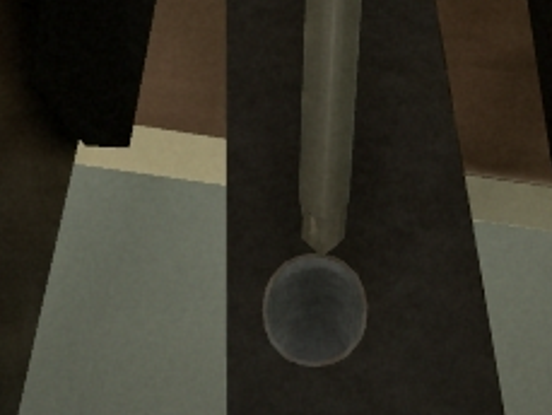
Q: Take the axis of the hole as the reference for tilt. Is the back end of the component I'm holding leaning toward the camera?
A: No.
